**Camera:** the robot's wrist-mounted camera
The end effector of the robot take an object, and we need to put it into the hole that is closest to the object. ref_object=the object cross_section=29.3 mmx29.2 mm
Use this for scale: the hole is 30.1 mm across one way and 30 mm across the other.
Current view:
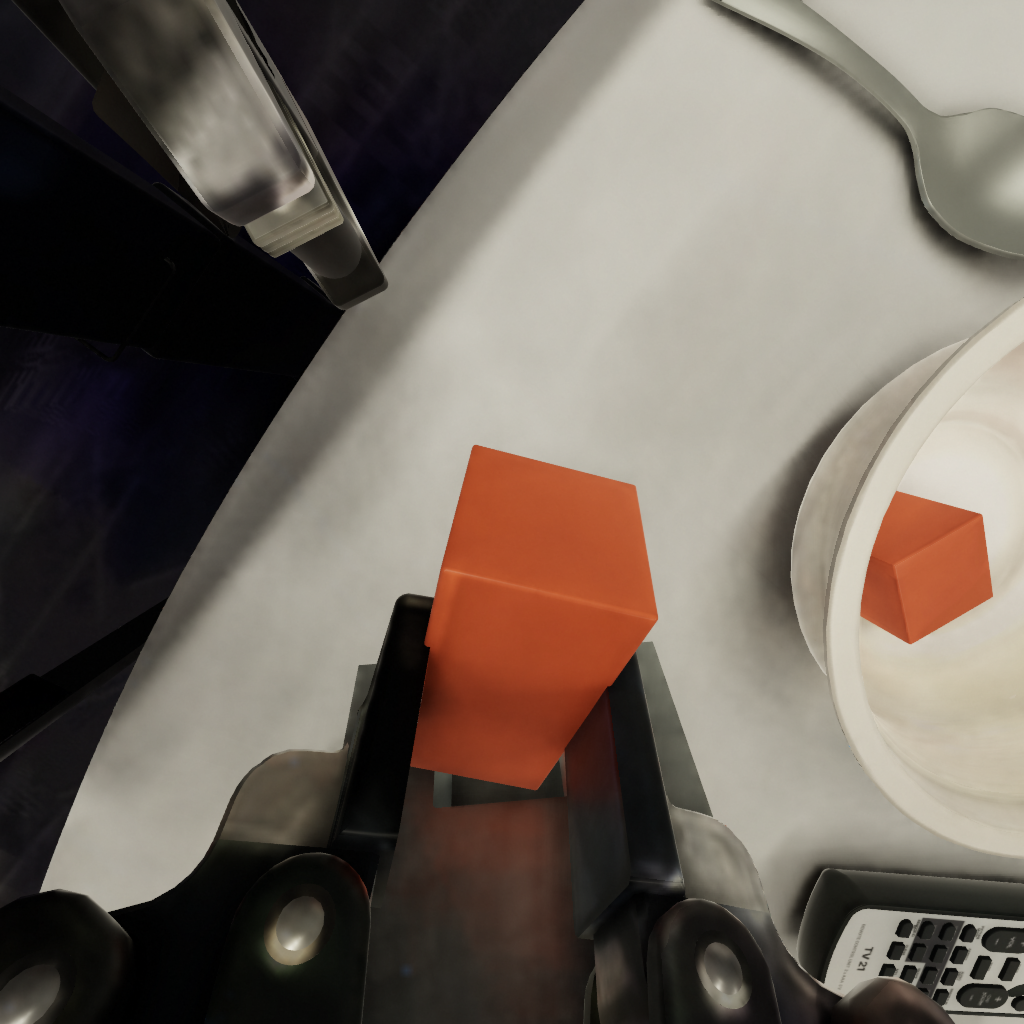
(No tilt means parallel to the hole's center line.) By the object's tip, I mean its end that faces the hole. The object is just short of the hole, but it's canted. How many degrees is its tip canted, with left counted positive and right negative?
+15°
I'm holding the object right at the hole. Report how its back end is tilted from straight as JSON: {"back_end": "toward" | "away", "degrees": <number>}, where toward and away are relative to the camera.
{"back_end": "toward", "degrees": 5}
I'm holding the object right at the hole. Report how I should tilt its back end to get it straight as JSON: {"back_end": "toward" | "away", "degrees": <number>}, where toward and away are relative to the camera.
{"back_end": "away", "degrees": 5}
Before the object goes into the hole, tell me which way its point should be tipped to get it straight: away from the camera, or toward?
Toward
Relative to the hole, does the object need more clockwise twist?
No.
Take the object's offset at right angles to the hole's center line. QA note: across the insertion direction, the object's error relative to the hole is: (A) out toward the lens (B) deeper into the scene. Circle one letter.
B
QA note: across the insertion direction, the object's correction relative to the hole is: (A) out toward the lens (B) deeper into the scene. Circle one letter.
A
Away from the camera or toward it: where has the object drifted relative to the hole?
Away from it
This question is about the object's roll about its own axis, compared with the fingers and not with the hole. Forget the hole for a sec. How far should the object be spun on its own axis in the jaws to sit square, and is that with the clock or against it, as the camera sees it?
3 degrees against the clock
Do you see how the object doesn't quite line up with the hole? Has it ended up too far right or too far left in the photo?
It's ended up too far left.
